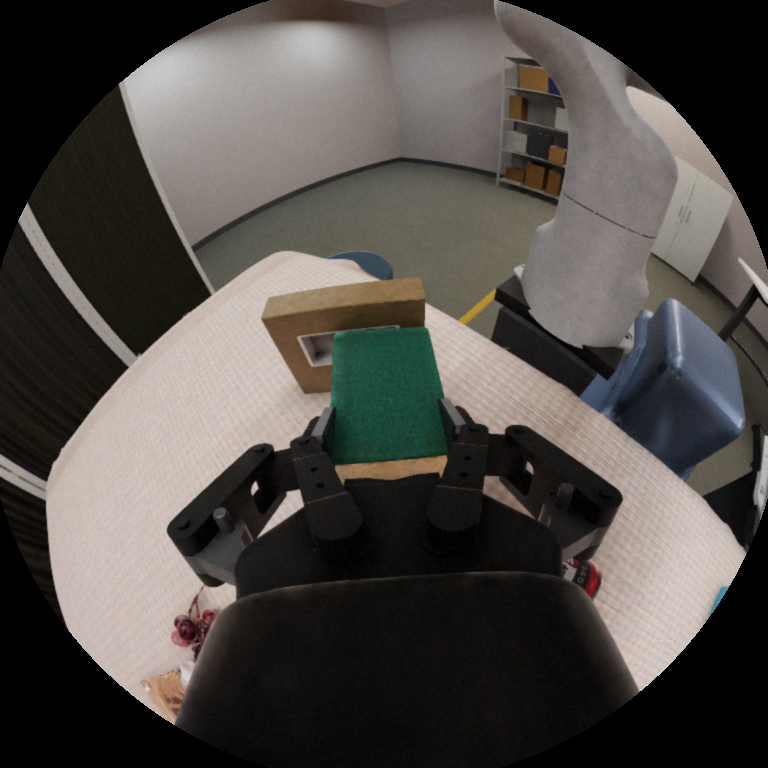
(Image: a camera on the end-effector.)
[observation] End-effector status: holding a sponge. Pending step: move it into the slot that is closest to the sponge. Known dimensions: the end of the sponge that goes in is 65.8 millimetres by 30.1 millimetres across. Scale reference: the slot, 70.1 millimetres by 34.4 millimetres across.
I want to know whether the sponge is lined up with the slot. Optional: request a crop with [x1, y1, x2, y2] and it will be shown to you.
[240, 210, 560, 530]
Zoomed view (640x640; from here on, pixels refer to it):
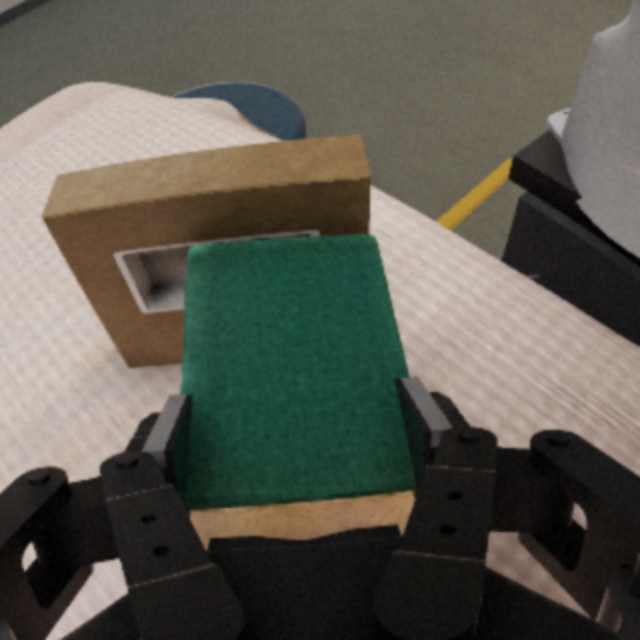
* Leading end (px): (283, 268)
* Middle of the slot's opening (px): (222, 274)
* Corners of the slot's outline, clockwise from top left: (120, 254), (311, 233), (316, 294), (147, 310)
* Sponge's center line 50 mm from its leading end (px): (292, 376)
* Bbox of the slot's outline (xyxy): [120, 233, 316, 310]
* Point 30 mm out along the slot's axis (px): (219, 339)
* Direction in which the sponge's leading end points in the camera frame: [-0.05, -0.76, 0.65]
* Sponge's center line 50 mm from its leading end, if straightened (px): (289, 387)
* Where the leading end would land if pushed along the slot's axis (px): (283, 261)
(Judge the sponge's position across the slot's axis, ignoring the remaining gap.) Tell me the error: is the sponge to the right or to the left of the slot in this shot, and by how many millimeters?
To the right, 23 millimeters
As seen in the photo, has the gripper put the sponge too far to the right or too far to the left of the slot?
It has put it too far to the right.
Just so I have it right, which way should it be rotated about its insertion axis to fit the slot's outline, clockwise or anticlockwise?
Anticlockwise
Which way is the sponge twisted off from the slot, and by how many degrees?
Clockwise, 3°
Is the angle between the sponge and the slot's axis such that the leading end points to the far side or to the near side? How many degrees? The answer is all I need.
Far side, 7 degrees
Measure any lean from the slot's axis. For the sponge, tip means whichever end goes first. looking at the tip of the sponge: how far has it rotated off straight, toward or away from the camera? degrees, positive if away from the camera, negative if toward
+7°
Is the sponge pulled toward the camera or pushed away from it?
pulled
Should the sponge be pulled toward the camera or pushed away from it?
pushed
